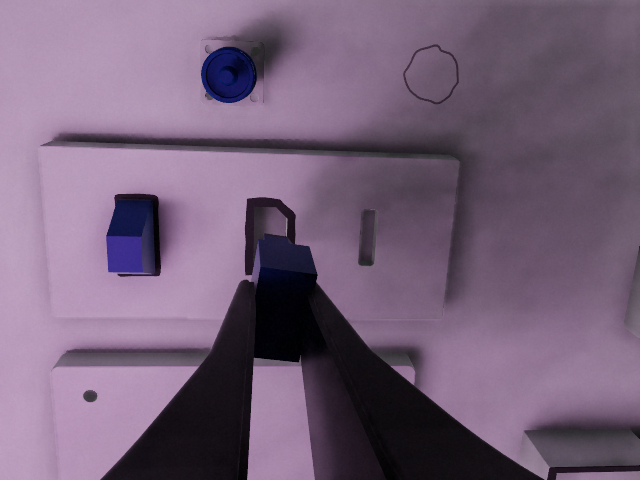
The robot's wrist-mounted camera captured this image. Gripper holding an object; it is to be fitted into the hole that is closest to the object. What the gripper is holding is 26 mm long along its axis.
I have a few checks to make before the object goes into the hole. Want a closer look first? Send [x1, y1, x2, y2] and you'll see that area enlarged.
[190, 170, 380, 360]
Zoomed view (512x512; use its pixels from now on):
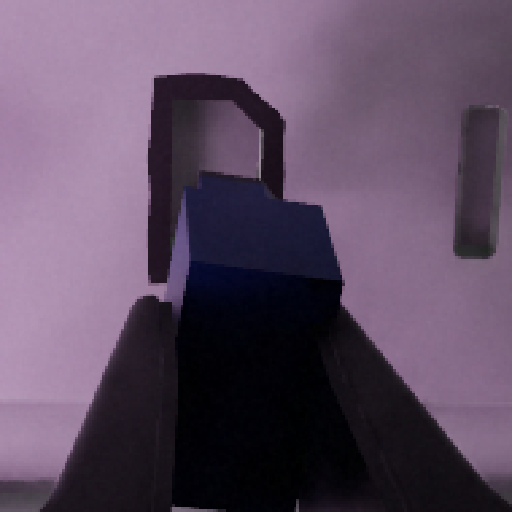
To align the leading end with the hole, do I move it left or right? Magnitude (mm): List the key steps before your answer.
Leading end at (226, 259), hole at (216, 182)
Gap along the axis ≈ 24.7 mm
Pushed straight in, it lands at (221, 183)
Its miss has a component of 4.9 px right
Scale that way ≈ 9.4 px/mm
Offset = 4.9 / 9.4 = 0.5 mm
Final answer: left, 0.5 mm
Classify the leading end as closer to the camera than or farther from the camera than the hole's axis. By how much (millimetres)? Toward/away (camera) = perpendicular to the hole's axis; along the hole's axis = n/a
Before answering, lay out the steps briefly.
Leading end at (226, 259), hole at (216, 182)
Gap along the axis ≈ 24.7 mm
Pushed straight in, it lands at (221, 183)
Its miss has a component of 1.0 px farther from the camera
Scale that way ≈ 8.98 px/mm
Offset = 1.0 / 8.98 = 0.1 mm
Final answer: farther, 0.1 mm
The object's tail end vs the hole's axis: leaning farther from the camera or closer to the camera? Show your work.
Leading end at (226, 259)
20 mm back along its center line: (238, 357)
If it were straight, that would be at (231, 341)
The difference has a component of 16.6 px farther from the camera
At about 11.49 px/mm, that's 16.6 / 11.49 = 1.4 mm
Its tail end leans asin(1.4 / 20) = 4° that way, so its leading end points closer to the camera
Final answer: farther
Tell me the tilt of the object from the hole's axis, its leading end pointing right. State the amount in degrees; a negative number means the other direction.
-1
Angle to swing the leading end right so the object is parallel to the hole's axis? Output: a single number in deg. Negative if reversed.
1
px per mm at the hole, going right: 9.4
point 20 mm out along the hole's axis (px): (219, 242)
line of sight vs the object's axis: 23 degrees
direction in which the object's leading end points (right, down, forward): [-0.12, -0.35, 0.93]
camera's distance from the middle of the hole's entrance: 17.5 cm
